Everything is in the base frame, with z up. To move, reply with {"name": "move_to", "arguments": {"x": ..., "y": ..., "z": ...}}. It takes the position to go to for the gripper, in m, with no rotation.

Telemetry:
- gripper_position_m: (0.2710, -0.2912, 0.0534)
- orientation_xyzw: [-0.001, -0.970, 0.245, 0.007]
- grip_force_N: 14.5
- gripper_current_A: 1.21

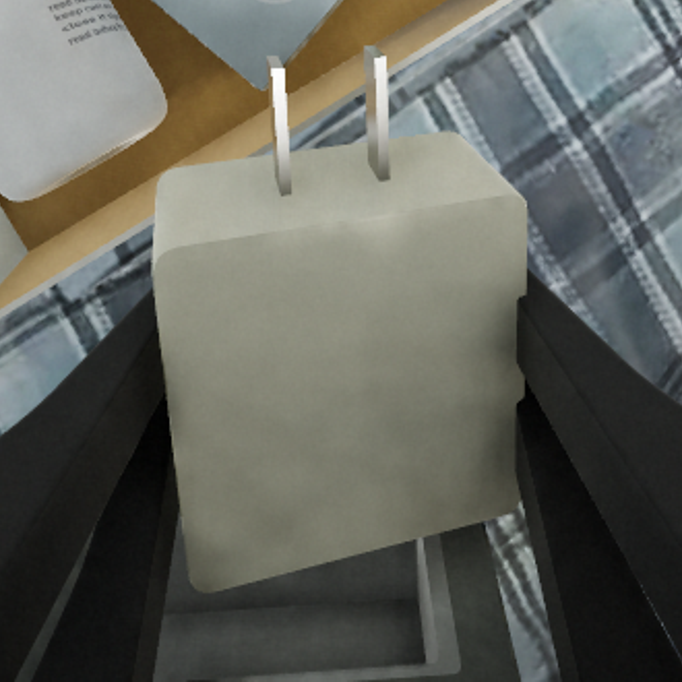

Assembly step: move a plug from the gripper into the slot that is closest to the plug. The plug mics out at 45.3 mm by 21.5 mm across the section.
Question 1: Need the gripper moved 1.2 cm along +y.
{"name": "move_to", "arguments": {"x": 0.2710, "y": -0.2792, "z": 0.0534}}
